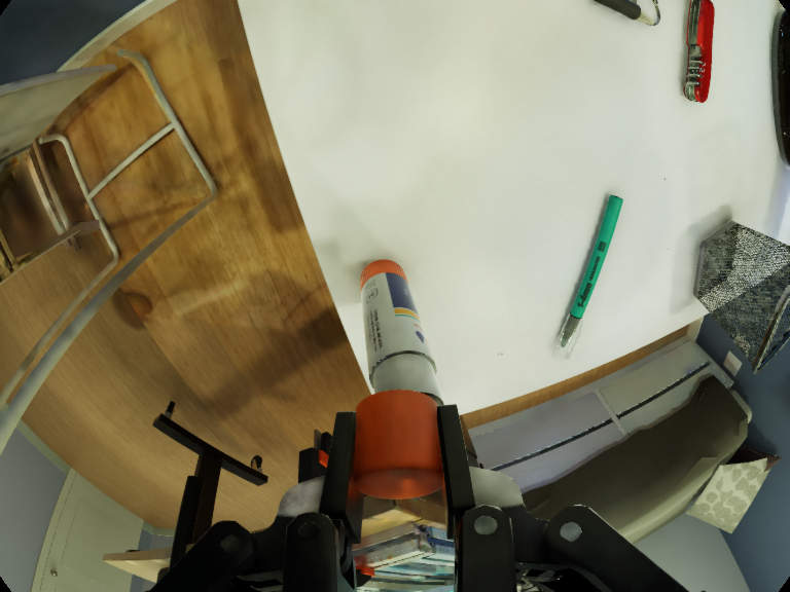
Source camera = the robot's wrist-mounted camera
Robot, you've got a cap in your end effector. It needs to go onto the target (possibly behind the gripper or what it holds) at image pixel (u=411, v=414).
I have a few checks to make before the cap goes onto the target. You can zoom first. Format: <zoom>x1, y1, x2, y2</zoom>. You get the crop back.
<zoom>290, 340, 470, 520</zoom>
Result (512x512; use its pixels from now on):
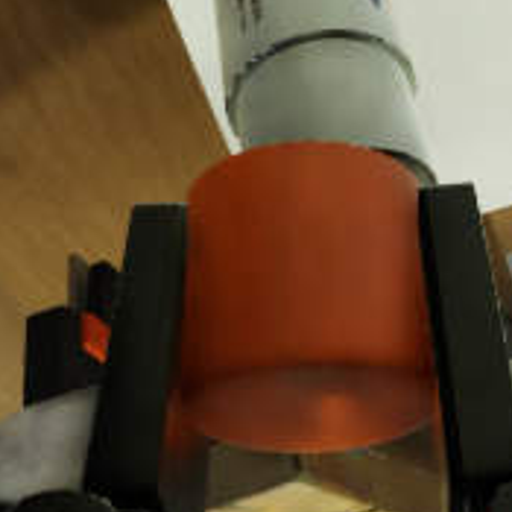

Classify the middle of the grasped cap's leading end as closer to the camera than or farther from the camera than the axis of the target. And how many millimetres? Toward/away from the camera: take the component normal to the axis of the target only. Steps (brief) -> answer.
Leading end at x=305, y=210, target at x=346, y=210
Gap along the axis ≈ 5.3 mm
Pushed straight on, it lands at x=299, y=175
Its miss has a component of 43.1 px closer to the camera
Scale that way ≈ 4.99 px/mm
Offset = 43.1 / 4.99 = 8.6 mm
=> 8.6 mm closer

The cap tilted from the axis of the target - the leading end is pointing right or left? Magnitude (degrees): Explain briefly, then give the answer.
Leading end at x=305, y=210
20 mm back along its center line: x=311, y=368
If it were straight, that would be at x=332, y=360
The difference has a component of 22.6 px left
At about 9.89 px/mm, that's 22.6 / 9.89 = 2.3 mm
Its tail end leans asin(2.3 / 20) = 7° that way, so its leading end points right
=> 7 deg right

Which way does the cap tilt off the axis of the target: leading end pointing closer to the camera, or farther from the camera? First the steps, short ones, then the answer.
Leading end at x=305, y=210
20 mm back along its center line: x=311, y=368
If it were straight, that would be at x=332, y=360
The difference has a component of 5.5 px farther from the camera
At about 4.44 px/mm, that's 5.5 / 4.44 = 1.2 mm
Its tail end leans asin(1.2 / 20) = 3° that way, so its leading end points closer to the camera
=> Closer
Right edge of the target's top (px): x=440, y=190
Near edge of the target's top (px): x=335, y=150
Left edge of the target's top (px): x=251, y=228
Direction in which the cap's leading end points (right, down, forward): [-0.03, -0.59, 0.80]
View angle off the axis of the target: 53 deg
